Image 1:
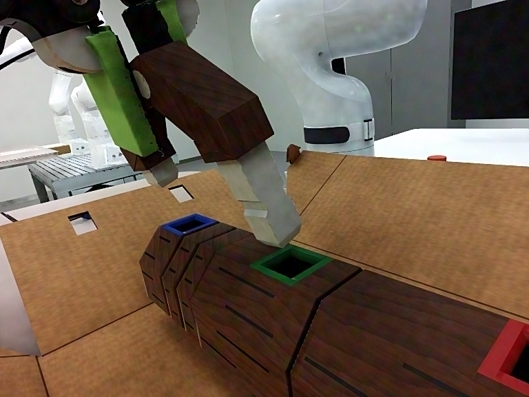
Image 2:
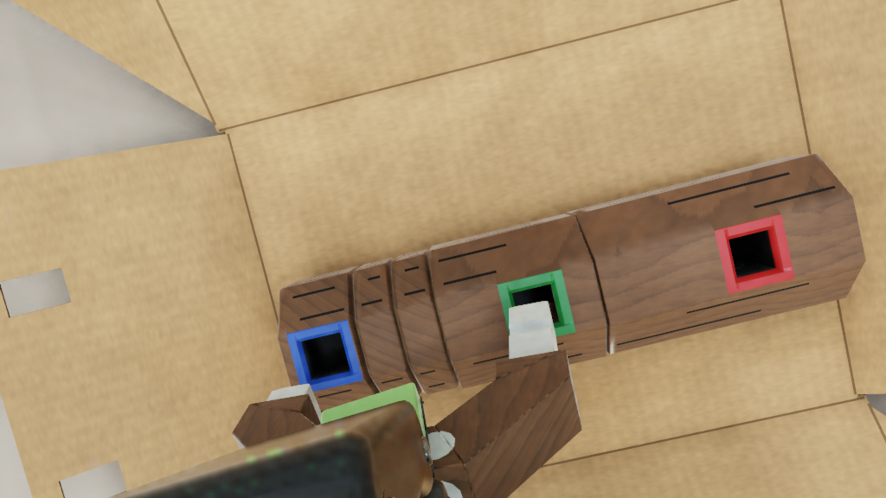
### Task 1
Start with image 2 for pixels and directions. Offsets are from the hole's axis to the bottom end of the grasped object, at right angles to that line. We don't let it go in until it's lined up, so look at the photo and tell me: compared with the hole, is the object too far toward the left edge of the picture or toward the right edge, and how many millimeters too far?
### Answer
Toward the left edge, 2 mm
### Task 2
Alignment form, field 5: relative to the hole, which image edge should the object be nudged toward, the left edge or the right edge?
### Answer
Right edge
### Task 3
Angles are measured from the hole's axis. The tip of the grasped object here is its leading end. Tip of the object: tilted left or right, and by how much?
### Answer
Right by 3.5°
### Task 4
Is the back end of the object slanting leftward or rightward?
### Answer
It slants leftward.
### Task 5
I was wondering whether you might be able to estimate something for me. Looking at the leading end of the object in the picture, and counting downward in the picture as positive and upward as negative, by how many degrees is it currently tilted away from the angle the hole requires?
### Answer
-17.8°
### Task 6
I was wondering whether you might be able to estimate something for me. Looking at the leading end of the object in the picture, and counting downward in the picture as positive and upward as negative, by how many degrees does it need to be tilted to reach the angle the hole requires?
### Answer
+17.8°
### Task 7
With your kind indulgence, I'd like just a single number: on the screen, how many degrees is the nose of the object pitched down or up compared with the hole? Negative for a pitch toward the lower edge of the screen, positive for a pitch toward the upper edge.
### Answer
+17.8°
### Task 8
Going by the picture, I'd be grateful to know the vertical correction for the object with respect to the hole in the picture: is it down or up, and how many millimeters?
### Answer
Up, 1 mm
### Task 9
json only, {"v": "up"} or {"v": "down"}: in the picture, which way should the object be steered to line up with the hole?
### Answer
{"v": "up"}
